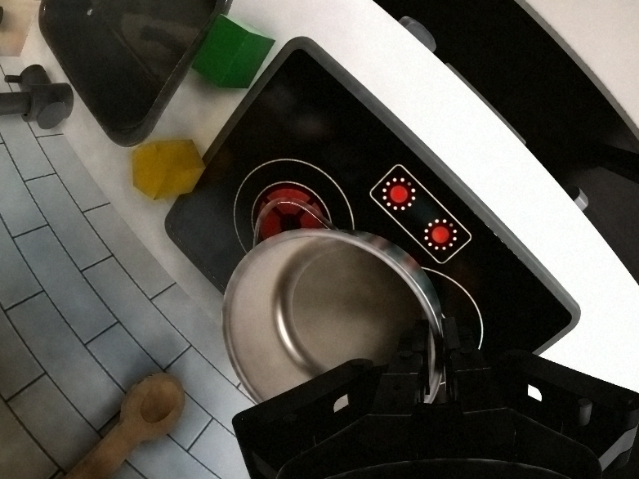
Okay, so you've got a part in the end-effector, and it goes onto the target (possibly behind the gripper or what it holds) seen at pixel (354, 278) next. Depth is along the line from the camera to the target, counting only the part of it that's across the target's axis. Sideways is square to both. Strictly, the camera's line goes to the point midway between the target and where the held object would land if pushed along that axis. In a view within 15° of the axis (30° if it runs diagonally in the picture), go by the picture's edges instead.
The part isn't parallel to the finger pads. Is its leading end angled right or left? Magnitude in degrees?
8° right
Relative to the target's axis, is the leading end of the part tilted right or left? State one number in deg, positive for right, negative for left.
+9
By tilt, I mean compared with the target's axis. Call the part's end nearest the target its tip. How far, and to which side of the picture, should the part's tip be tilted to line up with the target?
9° to the left
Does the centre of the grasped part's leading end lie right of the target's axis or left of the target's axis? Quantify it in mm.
11.5 mm right
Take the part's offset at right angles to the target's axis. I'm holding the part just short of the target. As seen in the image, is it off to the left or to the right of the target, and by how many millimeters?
To the right, 11.5 mm
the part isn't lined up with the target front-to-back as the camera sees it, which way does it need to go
forward, toward the camera
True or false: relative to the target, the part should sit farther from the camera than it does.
False
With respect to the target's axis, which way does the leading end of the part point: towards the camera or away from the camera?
Away
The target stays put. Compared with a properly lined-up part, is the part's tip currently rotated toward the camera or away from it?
The tip is rotated 8° away from the camera.
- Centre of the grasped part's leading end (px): x=353, y=316
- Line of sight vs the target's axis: 29°
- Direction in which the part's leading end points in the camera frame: [0.26, -0.03, 0.97]
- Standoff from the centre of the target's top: 31.7 mm
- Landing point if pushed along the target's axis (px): x=364, y=293
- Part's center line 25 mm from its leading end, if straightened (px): x=343, y=338
